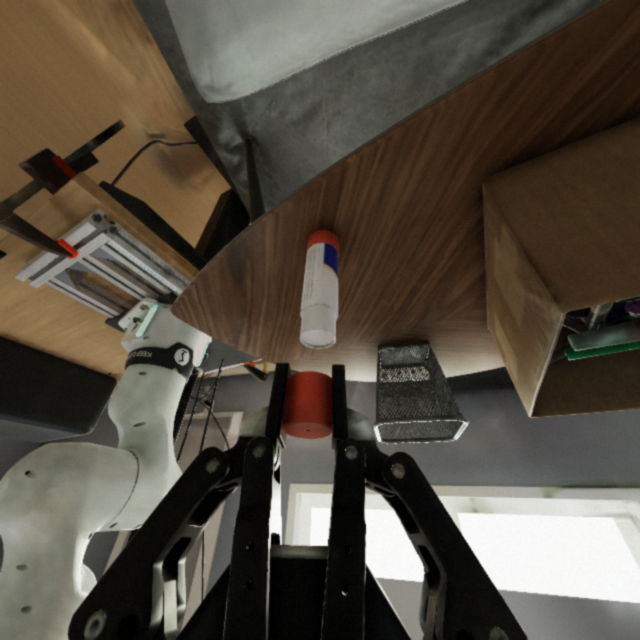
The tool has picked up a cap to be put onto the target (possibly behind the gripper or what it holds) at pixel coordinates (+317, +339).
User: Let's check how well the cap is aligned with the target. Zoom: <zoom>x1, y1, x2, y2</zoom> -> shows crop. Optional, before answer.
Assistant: <zoom>250, 330, 440, 520</zoom>
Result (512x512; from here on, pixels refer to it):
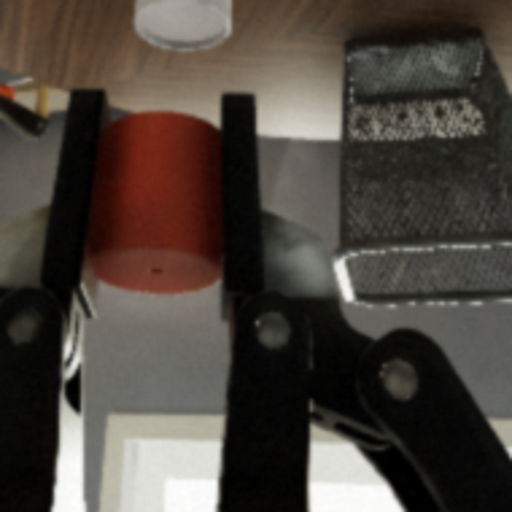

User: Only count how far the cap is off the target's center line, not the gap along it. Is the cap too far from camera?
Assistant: No

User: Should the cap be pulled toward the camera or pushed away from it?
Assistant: pushed

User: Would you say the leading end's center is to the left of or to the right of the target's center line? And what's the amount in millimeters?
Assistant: left, 2.4 mm

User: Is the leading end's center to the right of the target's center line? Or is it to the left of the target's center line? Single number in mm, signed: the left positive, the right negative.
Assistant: +2.4

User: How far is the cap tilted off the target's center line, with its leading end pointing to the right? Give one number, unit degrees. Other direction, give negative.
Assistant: 0

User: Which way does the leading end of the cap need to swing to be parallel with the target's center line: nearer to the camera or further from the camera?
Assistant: nearer

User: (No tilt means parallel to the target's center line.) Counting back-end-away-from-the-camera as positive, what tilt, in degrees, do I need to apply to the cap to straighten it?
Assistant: 7 degrees

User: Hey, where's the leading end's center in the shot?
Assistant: (164, 144)

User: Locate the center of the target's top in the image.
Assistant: (182, 26)

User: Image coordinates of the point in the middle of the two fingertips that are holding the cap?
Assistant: (165, 114)

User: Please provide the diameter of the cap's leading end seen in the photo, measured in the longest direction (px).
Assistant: 128 px

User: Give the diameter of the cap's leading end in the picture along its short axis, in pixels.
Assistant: 63 px

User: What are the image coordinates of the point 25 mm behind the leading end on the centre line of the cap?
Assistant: (156, 266)

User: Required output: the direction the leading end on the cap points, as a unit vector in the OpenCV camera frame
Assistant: [0.04, -0.73, 0.68]

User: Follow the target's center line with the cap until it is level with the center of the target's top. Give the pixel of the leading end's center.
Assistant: (172, 21)
